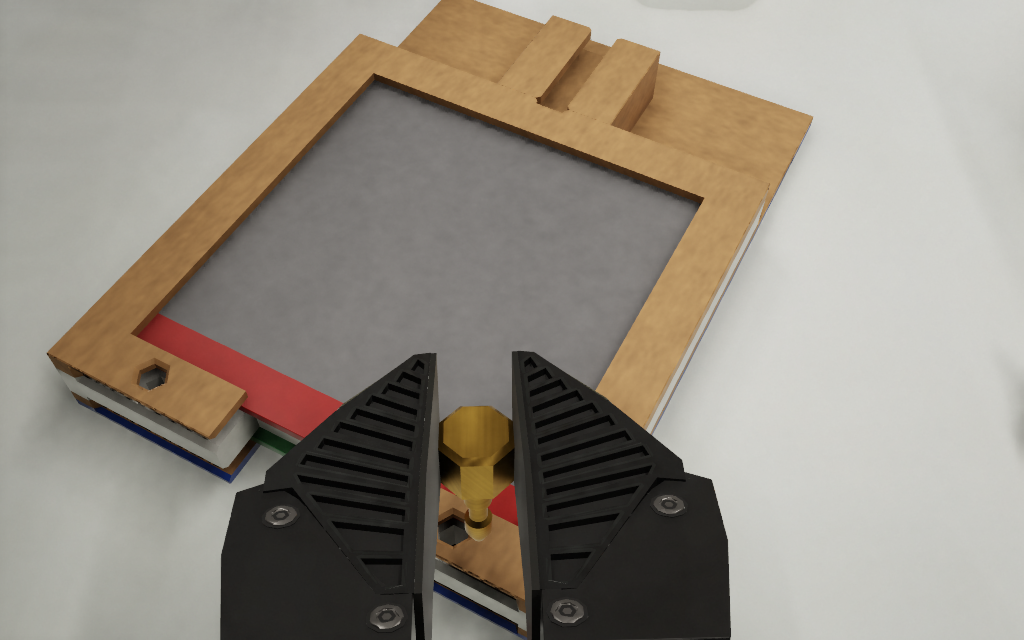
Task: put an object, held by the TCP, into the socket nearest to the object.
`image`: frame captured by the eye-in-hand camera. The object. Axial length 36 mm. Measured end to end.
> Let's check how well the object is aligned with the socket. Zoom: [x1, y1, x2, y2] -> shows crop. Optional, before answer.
[350, 410, 570, 630]
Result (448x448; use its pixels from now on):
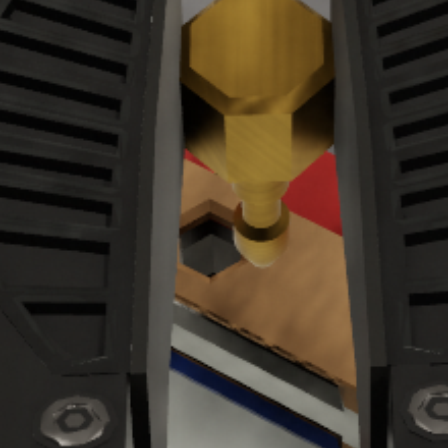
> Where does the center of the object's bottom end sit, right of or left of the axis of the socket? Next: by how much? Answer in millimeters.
5.7 mm right
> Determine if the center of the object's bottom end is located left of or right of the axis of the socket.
Right
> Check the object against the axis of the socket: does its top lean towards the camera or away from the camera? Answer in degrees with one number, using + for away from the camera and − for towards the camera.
9
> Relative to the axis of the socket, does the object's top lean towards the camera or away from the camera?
Away
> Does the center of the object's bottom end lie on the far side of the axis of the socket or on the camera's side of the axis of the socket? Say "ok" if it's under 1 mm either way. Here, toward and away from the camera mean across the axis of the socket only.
Camera's side
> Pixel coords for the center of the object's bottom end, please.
(262, 258)
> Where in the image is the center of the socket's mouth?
(209, 240)
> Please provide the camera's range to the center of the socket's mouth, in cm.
23.4 cm
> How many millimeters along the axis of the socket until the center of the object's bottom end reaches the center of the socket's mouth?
8.2 mm
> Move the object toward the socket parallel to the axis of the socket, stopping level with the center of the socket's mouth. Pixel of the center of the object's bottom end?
(263, 289)
